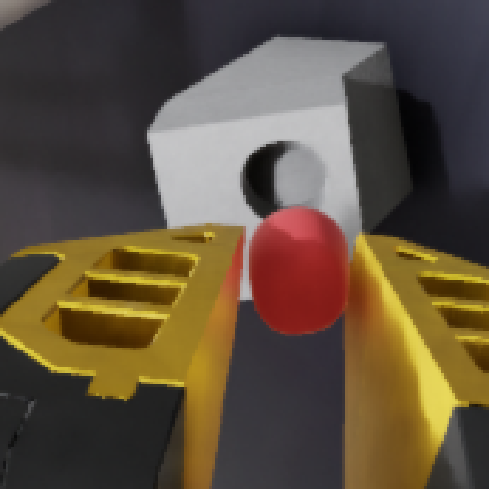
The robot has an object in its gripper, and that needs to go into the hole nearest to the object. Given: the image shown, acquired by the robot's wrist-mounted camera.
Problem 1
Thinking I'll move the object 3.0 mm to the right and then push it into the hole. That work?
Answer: No. That move goes the wrong way. Swing the object's back end 2 degrees further from the camera, pivoting on its leading end. Shift the object 3.0 mm to the left. Then guide it straight in.
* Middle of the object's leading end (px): (298, 252)
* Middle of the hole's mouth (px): (284, 183)
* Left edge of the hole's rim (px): (239, 181)
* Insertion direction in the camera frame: [0.03, -0.42, 0.91]
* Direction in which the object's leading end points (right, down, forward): [0.01, -0.39, 0.92]
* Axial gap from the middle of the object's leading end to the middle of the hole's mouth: 33.7 mm
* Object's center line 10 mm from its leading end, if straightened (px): (297, 280)
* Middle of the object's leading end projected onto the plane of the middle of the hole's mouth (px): (300, 181)
